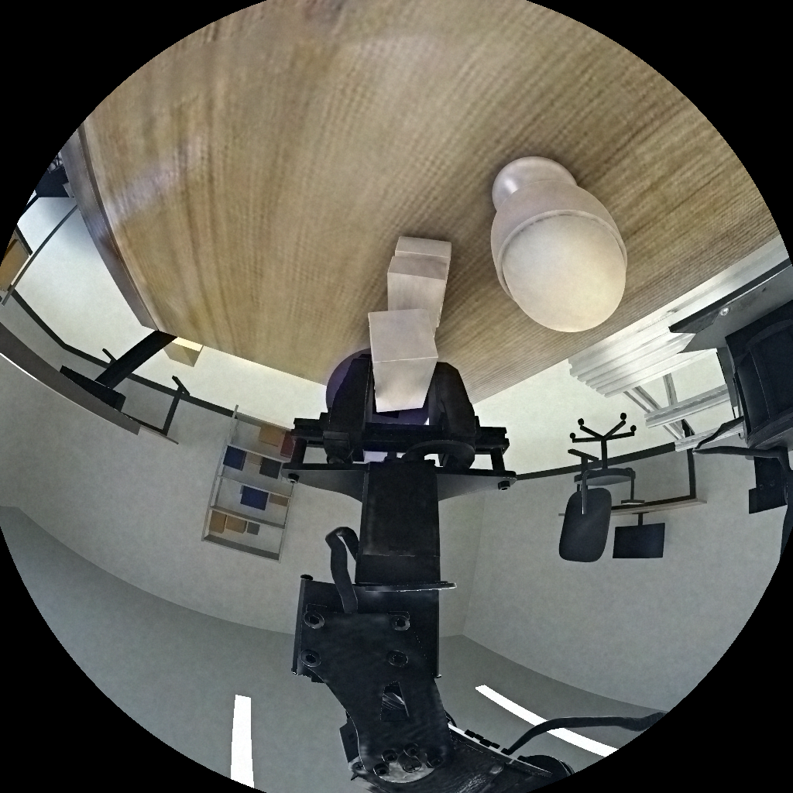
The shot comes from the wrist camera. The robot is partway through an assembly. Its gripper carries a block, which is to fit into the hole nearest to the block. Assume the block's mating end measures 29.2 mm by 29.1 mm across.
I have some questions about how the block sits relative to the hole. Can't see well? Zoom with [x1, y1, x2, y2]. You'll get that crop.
[310, 280, 470, 440]
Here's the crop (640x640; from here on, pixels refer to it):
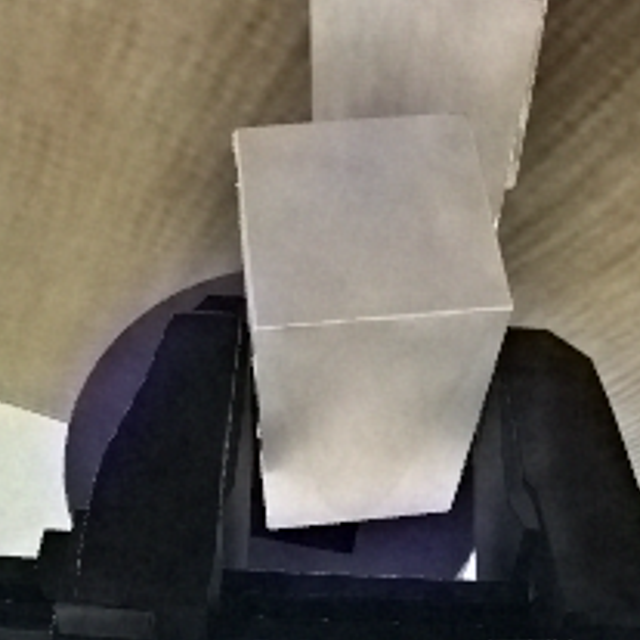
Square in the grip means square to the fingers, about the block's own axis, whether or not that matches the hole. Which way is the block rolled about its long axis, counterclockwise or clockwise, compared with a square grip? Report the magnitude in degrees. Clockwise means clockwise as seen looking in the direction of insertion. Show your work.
Across its leading end, its midline runs from [259, 446] to [436, 429]
Square in the fingers, that would run from [258, 433] to [437, 442]
So it's rolled about 9° counterclockwise
Final answer: counterclockwise, 9 degrees
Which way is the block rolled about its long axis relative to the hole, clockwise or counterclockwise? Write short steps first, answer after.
Across its leading end, its midline runs from [259, 446] to [436, 429]
Matched to the hole, that would run from [260, 421] to [436, 454]
So it's rolled about 18° counterclockwise
Final answer: counterclockwise
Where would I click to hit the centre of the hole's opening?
[277, 450]
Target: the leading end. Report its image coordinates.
[348, 438]
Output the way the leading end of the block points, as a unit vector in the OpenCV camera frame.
[-0.03, 0.40, 0.92]
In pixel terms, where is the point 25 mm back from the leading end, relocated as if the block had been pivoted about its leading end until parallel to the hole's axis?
[353, 365]
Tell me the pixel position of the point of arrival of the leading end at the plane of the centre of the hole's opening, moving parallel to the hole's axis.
[347, 445]
